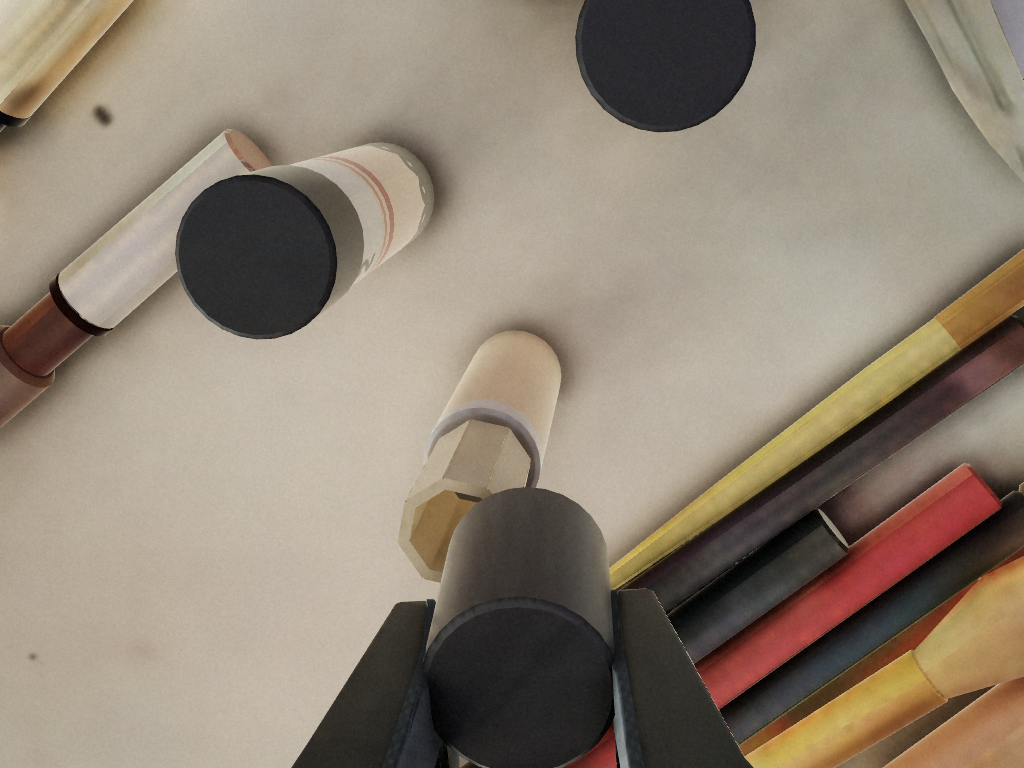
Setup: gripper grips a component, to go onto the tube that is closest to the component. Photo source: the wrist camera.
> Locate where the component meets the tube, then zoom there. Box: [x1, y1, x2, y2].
[380, 340, 770, 730]
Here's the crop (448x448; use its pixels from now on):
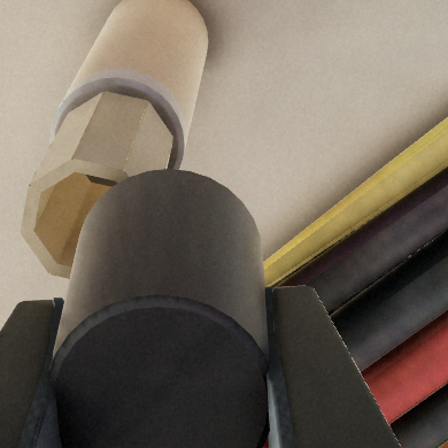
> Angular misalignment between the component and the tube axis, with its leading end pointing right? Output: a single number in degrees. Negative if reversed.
-4
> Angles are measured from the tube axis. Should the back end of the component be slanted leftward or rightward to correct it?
It should be slanted leftward.
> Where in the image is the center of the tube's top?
[85, 223]
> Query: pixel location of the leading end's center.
[170, 252]
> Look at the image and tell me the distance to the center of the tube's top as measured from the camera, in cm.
14.3 cm
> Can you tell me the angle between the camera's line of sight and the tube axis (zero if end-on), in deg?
23°
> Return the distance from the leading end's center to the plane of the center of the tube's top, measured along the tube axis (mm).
5 mm
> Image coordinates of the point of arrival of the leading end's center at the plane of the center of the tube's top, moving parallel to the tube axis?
[173, 234]
